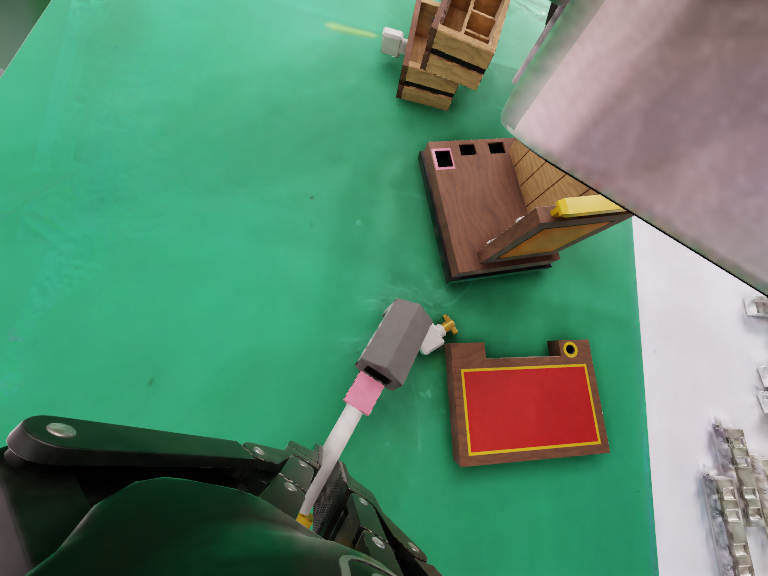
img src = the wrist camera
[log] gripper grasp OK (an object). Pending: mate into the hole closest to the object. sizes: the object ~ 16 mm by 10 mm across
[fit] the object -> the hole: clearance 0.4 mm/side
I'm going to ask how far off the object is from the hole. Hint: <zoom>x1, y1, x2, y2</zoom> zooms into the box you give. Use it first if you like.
<zoom>280, 330, 430, 480</zoom>
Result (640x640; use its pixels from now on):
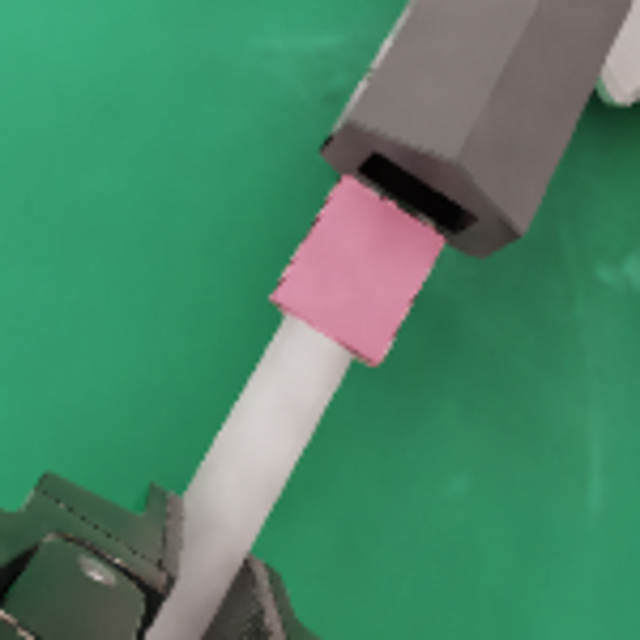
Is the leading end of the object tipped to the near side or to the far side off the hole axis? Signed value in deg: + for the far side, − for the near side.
-9.9
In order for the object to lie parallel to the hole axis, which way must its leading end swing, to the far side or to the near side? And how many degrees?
Far side, 9.9°
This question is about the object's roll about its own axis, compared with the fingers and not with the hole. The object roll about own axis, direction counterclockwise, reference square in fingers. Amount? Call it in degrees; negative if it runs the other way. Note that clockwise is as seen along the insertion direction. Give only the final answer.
4.0
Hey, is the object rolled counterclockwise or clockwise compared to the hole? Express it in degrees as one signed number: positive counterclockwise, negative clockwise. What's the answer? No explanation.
4.1
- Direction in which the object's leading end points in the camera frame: [0.48, -0.76, 0.43]
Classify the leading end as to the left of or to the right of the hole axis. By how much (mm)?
Left, 2 mm
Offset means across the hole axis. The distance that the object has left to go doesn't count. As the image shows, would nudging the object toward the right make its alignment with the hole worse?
No
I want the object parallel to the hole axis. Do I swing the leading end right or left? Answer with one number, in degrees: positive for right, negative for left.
-0.4
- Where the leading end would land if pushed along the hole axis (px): (403, 184)
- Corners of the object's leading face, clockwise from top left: (343, 172), (448, 236), (435, 242), (336, 181)
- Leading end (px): (390, 208)
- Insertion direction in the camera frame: [0.45, -0.68, 0.58]
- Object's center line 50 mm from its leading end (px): (176, 593)
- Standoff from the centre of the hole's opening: 4 mm
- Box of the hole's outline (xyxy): [355, 150, 480, 235]
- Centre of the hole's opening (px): (416, 194)
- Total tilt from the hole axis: 9.9°
